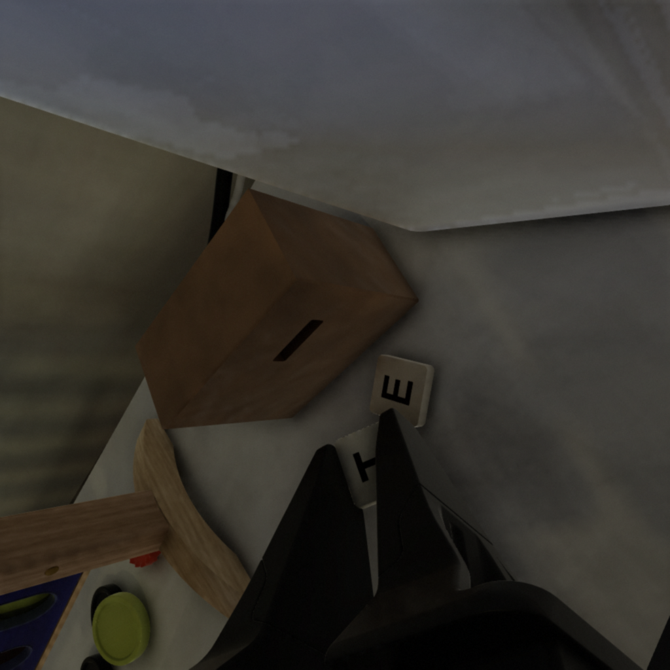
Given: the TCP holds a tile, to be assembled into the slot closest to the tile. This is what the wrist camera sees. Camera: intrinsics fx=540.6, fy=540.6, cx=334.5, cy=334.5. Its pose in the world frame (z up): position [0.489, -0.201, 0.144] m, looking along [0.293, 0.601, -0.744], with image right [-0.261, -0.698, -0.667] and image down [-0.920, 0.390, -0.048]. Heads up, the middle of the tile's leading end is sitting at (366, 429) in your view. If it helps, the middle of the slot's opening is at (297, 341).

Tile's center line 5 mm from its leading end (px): (372, 445)
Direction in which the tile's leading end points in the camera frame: [-0.31, -0.84, 0.45]
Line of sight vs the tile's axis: 73.5 degrees
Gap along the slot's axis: 31 mm
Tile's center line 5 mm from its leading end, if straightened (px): (374, 445)
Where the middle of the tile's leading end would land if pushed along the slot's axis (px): (319, 340)
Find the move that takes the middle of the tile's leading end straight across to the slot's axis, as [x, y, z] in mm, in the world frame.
[-0.3, 1.1, 8.5]
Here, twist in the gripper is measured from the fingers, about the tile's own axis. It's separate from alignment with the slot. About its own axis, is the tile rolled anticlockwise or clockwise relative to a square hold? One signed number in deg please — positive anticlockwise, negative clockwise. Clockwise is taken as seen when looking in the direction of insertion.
-18.4
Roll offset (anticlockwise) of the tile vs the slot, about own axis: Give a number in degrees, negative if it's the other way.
-28.0
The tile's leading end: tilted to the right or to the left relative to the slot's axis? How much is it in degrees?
7.0 degrees right
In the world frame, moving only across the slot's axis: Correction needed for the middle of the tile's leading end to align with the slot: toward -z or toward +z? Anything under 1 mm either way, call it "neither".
+z
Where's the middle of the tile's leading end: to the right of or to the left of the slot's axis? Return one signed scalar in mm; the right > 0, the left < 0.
+6
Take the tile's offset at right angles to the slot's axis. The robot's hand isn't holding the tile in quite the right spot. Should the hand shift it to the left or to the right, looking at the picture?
It should shift it to the left.
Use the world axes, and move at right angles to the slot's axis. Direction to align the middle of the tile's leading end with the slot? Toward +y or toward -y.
+y
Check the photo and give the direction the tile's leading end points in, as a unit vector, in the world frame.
[0.98, 0.16, -0.09]
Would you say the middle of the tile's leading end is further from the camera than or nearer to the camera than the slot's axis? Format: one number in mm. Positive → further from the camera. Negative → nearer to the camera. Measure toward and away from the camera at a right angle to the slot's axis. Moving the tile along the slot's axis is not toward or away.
+6
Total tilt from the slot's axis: 7.0 degrees
